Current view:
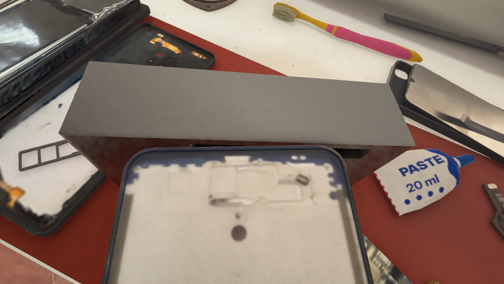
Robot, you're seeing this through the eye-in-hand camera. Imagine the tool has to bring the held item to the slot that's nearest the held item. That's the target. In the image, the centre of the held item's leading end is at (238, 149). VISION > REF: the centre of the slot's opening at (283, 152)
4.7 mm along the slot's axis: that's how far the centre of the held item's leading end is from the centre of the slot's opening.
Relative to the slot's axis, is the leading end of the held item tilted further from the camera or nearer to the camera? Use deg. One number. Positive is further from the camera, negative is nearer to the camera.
-4.3
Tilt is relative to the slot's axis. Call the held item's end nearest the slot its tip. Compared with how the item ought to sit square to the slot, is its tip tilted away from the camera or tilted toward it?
Toward it
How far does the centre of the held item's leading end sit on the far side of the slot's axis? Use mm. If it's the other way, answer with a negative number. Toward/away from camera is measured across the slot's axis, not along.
-14
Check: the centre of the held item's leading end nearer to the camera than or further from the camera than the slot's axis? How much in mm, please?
nearer, 14 mm
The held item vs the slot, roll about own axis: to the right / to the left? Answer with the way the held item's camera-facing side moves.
left
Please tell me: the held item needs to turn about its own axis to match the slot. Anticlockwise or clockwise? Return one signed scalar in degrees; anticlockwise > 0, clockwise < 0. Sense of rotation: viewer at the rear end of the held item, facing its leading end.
-4.4
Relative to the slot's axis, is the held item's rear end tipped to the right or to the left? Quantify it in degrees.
left, 0.1 degrees
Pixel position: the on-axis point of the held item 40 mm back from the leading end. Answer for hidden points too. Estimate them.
(241, 272)
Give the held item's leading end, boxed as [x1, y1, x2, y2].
[140, 143, 328, 155]
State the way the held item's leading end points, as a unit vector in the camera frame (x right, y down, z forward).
[-0.05, -0.90, 0.42]
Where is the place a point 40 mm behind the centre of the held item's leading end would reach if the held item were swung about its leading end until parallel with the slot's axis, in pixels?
(240, 273)
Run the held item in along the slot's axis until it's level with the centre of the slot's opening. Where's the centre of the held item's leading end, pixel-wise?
(238, 138)
